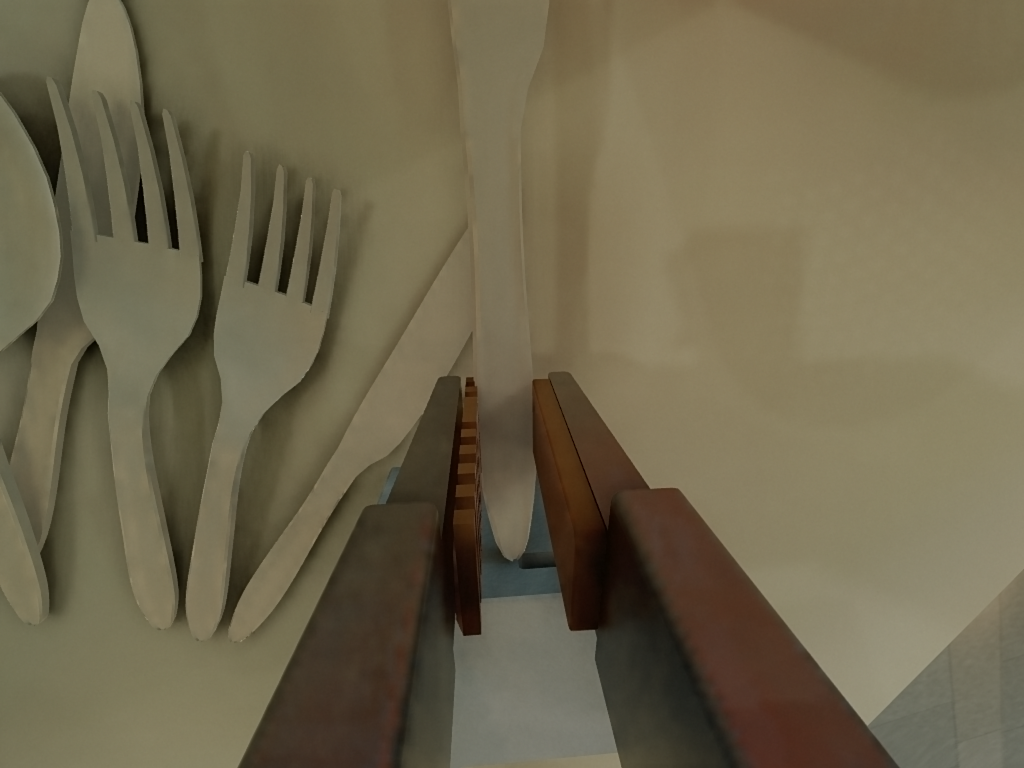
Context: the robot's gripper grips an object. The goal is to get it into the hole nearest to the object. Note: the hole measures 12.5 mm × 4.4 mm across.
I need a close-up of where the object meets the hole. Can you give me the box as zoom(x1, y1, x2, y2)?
zoom(430, 400, 660, 630)
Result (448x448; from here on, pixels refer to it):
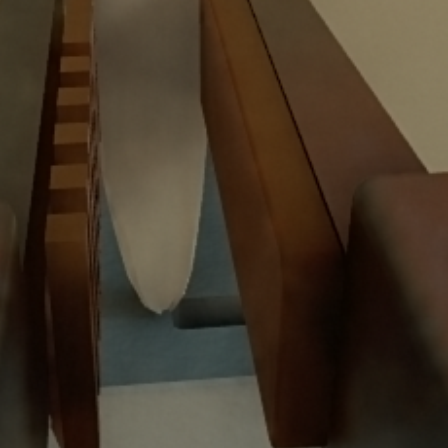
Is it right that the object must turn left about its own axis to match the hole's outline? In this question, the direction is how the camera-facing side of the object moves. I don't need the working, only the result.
Yes
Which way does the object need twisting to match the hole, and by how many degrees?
Clockwise, 19°
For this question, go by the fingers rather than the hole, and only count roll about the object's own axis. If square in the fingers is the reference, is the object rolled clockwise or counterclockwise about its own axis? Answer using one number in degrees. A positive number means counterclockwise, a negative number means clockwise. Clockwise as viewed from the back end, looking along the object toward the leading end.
19
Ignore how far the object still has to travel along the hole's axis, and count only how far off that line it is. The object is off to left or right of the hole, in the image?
Left
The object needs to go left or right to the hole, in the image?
Right
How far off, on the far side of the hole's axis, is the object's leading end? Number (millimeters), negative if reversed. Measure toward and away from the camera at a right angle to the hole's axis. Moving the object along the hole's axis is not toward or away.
0.3
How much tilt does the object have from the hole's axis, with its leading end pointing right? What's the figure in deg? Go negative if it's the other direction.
1
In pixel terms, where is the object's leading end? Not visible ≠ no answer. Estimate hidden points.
(161, 304)
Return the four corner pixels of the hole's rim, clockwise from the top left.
(170, 299), (285, 291), (294, 321), (173, 330)
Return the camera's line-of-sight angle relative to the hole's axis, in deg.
47°
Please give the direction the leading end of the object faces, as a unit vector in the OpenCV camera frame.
[0.04, 0.94, 0.34]
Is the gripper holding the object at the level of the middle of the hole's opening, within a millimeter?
Yes
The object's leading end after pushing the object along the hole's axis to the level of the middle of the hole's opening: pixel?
(161, 308)
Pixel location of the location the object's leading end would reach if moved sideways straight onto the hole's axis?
(231, 306)
